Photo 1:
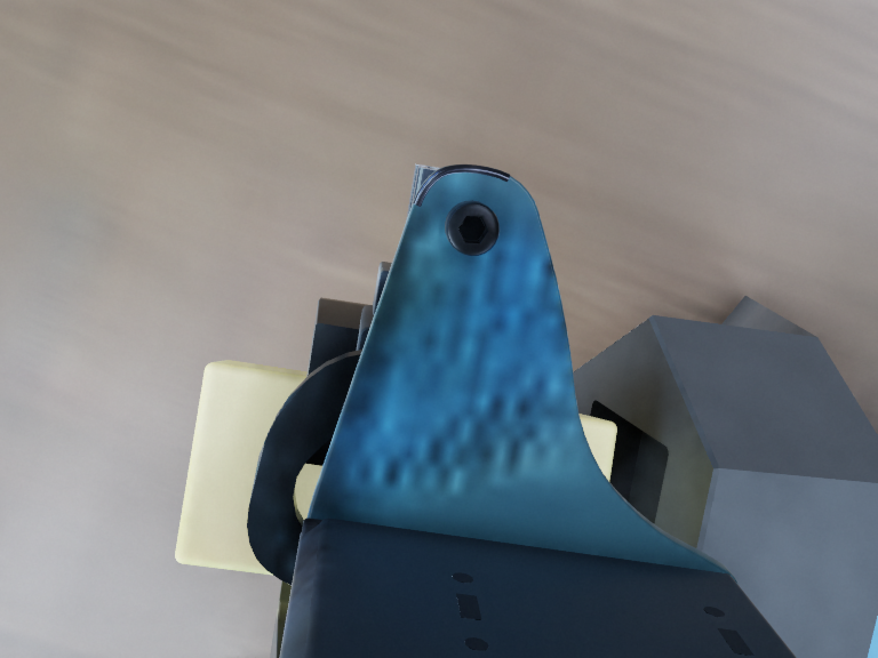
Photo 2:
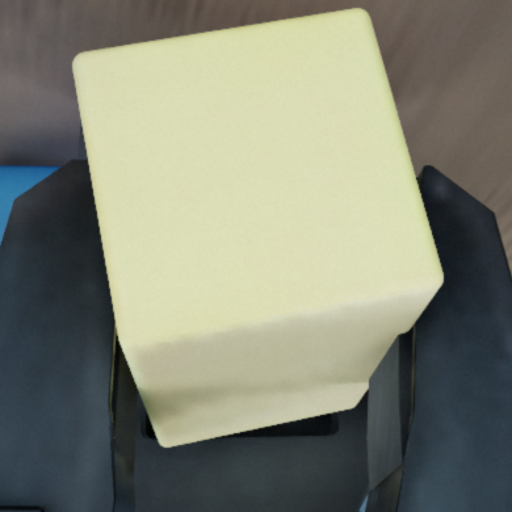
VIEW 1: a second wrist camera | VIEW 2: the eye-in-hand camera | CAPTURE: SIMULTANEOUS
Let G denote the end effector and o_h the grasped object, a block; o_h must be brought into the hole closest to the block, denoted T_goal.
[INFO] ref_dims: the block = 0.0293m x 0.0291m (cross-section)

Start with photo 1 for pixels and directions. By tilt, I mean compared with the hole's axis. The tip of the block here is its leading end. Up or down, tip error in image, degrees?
Down 3.1°
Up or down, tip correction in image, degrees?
Up 3.1°
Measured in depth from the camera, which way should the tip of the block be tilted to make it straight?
Away from the camera
